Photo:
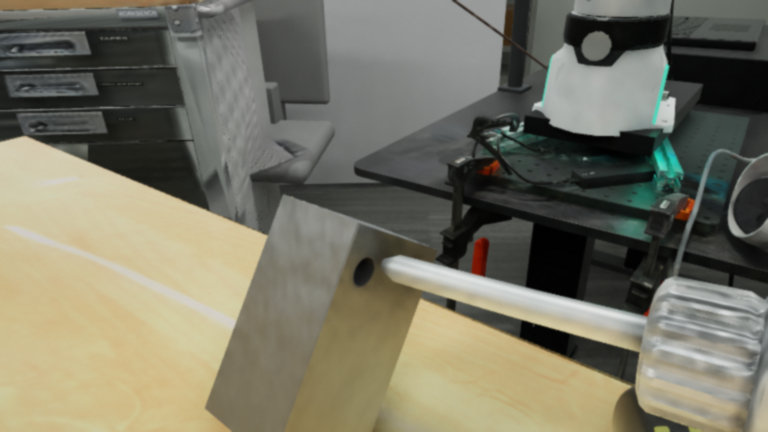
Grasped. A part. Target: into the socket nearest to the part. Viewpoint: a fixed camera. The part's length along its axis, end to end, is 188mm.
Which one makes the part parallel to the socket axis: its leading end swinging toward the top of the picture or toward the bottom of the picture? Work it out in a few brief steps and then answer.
Leading end at [384, 264]
50 mm back along its center line: [603, 326]
If it were straight, that would be at [596, 355]
The difference has a component of 28.7 px toward the top of the picture
At about 5.5 px/mm, that's 28.7 / 5.5 = 5.2 mm
Its rear end leans asin(5.2 / 50) = 6° that way, so its leading end points toward the bottom of the picture
So: Up

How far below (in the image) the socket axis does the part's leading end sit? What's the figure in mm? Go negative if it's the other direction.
-3.5

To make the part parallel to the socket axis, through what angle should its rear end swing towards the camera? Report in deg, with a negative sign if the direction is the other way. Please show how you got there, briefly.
Leading end at [384, 264]
50 mm back along its center line: [603, 326]
If it were straight, that would be at [596, 355]
The difference has a component of 1.8 px nearer to the camera
At about 0.94 px/mm, that's 1.8 / 0.94 = 1.9 mm
Its rear end leans asin(1.9 / 50) = 2° that way, so its leading end points further from the camera
So: -2

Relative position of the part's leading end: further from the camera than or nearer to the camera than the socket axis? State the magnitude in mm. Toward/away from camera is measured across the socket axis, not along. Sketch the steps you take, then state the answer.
Leading end at [384, 264], socket at [364, 271]
Gap along the axis ≈ 3.2 mm
Pushed straight in, it lands at [374, 260]
Its miss has a component of 4.7 px further from the camera
Scale that way ≈ 2.32 px/mm
Offset = 4.7 / 2.32 = 2.0 mm
So: 2.0 mm further
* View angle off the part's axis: 56°
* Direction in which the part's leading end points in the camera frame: [-0.80, -0.17, 0.58]
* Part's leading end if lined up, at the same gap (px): [374, 276]
